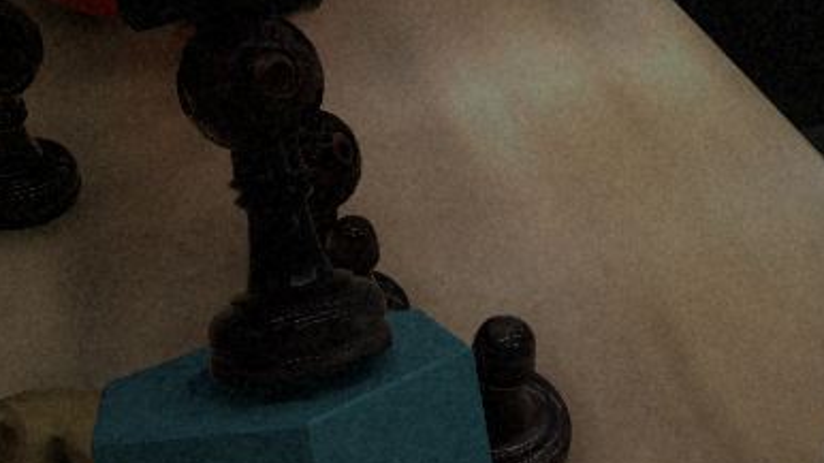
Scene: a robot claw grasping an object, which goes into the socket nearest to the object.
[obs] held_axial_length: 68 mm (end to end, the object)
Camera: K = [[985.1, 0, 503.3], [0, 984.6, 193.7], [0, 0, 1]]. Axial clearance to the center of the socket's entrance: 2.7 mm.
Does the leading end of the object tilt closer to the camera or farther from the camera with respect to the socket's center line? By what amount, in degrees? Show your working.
If it were straight, the object would be seen about 75° from end-on
It's seen about 77° from end-on
Its back end leans 77 - 75 = 2° farther from the camera, so its leading end points closer to the camera
So: Closer, 2 degrees
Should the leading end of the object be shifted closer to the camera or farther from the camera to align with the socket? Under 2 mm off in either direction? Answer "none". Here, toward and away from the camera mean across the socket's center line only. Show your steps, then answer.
Leading end at (305, 359), socket at (279, 365)
Gap along the axis ≈ 2.7 mm
Pushed straight in, it lands at (308, 376)
Its miss has a component of 16.9 px closer to the camera
Scale that way ≈ 1.63 px/mm
Offset = 16.9 / 1.63 = 10.4 mm
So: Farther
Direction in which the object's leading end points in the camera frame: [0.17, 0.98, 0.10]
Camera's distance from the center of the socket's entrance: 16.8 cm
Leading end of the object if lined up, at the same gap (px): (276, 349)
